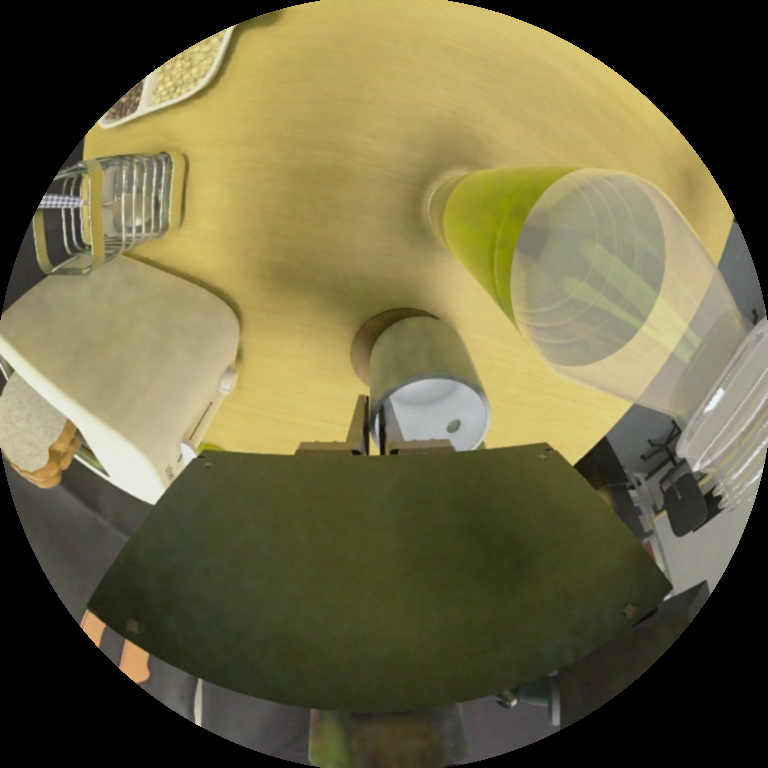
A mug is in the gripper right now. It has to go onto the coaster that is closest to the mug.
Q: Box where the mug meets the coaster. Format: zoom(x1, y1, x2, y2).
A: zoom(270, 260, 520, 510)
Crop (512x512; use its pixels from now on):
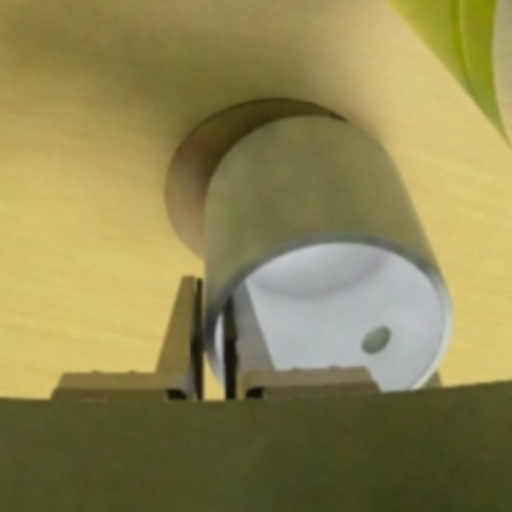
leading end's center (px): [306, 211]
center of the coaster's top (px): [274, 200]
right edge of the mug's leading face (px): [404, 198]
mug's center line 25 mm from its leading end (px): [312, 239]
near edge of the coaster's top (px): [258, 101]
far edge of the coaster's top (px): [286, 279]
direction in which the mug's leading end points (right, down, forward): [0.03, -0.52, 0.85]
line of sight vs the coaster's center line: 36°
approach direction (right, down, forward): [0.00, -0.66, 0.75]
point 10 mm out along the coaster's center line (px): [275, 213]
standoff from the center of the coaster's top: 11.6 mm
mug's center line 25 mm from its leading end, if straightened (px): [312, 248]
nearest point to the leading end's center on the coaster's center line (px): [276, 216]
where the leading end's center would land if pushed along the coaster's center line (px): [304, 196]
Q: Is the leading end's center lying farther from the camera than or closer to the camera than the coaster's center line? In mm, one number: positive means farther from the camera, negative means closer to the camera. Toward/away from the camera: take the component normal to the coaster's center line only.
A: -0.2
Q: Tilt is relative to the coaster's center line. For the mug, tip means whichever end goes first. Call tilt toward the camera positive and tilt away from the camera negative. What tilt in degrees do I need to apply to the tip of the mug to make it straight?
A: +10°
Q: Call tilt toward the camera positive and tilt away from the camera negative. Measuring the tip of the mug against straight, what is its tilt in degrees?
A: -10°
